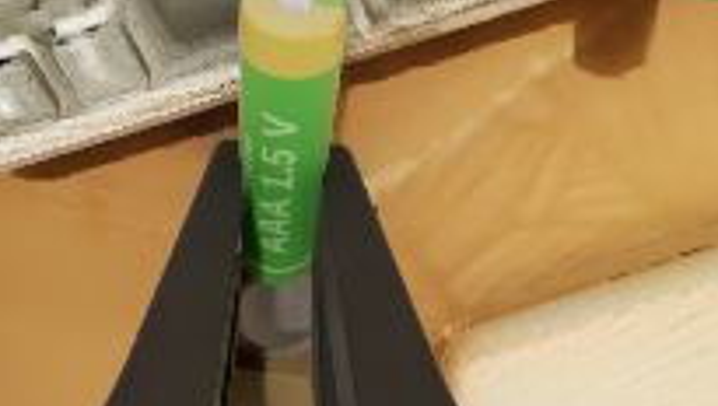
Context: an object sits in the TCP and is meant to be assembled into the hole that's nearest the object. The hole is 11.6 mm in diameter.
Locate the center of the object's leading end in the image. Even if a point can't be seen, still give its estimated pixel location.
[276, 251]

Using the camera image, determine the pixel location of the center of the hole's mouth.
[279, 310]

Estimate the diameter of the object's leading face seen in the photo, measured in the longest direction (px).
76 px

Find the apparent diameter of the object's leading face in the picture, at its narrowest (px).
68 px

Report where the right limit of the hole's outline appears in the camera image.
[321, 305]

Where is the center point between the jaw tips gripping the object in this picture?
[281, 165]

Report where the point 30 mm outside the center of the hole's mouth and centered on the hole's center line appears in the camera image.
[263, 138]

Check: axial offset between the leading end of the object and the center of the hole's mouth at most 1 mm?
No

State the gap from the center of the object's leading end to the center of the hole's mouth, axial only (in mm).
7.6 mm

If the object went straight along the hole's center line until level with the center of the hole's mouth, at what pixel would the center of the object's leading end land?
[280, 288]

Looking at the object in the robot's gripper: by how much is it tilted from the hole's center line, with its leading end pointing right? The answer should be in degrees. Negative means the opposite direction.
-5.0

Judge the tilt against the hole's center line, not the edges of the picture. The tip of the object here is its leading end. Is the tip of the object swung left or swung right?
It's swung left.

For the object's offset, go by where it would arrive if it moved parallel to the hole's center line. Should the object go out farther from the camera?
No

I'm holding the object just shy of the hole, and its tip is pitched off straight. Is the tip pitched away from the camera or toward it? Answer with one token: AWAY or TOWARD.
AWAY

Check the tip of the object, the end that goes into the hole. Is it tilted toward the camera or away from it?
Away from it
